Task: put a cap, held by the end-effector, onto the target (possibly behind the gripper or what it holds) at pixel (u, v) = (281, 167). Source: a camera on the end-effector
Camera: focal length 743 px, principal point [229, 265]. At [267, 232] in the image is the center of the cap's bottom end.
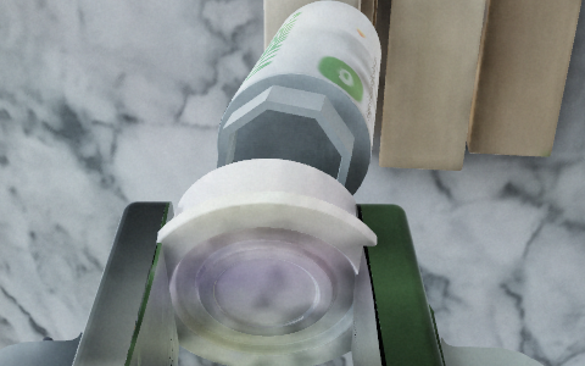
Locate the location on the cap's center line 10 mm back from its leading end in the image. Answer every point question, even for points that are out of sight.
[265, 281]
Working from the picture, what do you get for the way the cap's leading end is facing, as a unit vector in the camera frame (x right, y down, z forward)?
[0.06, -0.72, 0.69]
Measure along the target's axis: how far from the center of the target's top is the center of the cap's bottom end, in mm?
18 mm
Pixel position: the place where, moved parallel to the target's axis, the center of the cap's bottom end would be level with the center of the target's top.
[284, 184]
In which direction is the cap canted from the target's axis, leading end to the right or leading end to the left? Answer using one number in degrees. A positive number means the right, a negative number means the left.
-12
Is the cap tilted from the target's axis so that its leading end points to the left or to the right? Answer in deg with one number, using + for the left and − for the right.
+12
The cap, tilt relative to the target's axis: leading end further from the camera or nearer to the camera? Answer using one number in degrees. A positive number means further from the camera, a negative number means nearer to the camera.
-14
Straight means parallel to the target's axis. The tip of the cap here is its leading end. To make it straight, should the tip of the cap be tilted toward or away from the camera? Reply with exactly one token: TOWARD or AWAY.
AWAY
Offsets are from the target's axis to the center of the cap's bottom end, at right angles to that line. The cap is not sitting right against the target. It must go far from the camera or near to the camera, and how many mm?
Near to the camera, by 3 mm.
